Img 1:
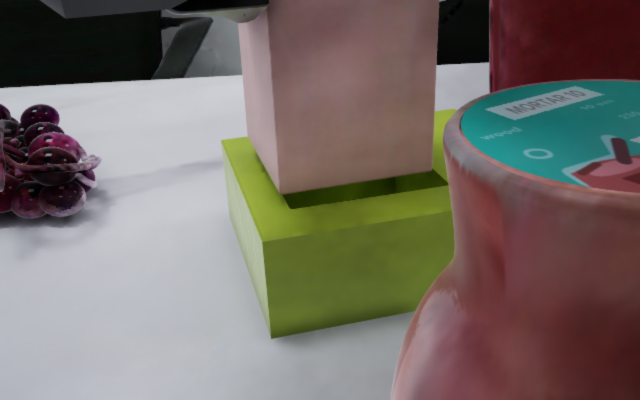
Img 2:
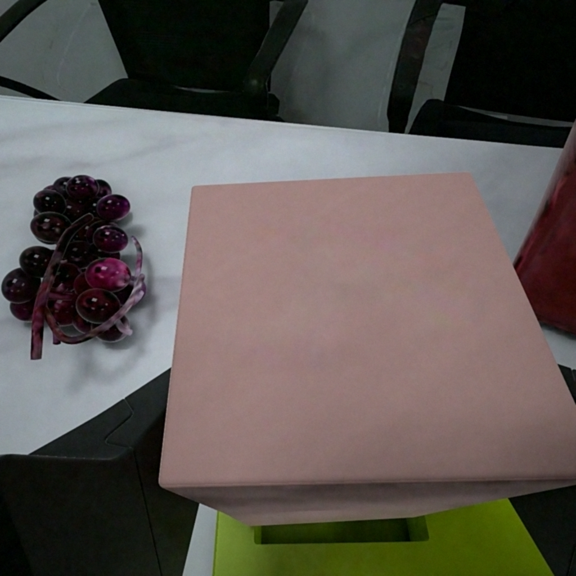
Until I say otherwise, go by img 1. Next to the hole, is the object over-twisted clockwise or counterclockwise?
counterclockwise
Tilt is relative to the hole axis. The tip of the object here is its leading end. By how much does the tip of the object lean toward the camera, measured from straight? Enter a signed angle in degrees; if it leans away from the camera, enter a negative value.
-3°
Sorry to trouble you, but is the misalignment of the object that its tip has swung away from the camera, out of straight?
Yes
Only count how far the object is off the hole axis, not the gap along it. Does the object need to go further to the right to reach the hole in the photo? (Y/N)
Y
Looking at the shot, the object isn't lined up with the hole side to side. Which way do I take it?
Right
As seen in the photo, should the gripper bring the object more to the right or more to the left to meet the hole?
It should bring it more to the right.
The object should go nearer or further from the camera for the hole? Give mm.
Nearer, 3.8 mm.
